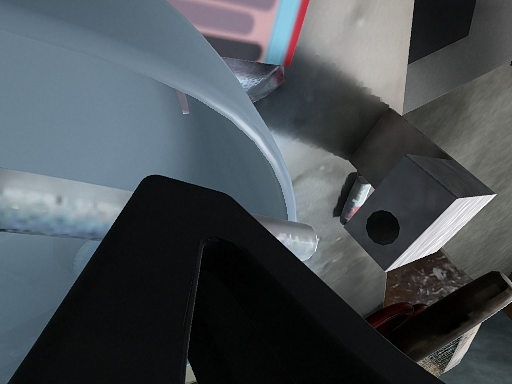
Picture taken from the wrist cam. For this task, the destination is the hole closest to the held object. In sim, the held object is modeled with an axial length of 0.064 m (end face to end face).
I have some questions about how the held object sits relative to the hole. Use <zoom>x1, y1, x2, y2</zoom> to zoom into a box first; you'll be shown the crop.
<zoom>280, 150, 460, 330</zoom>
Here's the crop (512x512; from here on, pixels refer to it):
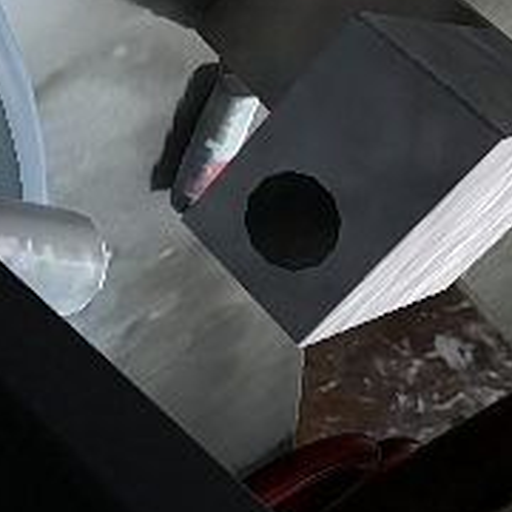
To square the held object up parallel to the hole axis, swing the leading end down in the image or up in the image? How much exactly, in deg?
up, 13°
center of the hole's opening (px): [291, 221]
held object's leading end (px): [78, 264]
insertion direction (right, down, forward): [0.68, -0.02, 0.73]
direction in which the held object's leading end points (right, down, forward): [0.78, 0.18, 0.59]
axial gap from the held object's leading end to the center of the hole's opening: 34.4 mm
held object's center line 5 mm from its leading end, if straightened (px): [35, 272]
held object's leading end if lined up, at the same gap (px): [78, 263]
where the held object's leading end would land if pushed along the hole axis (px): [290, 221]
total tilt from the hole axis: 15°
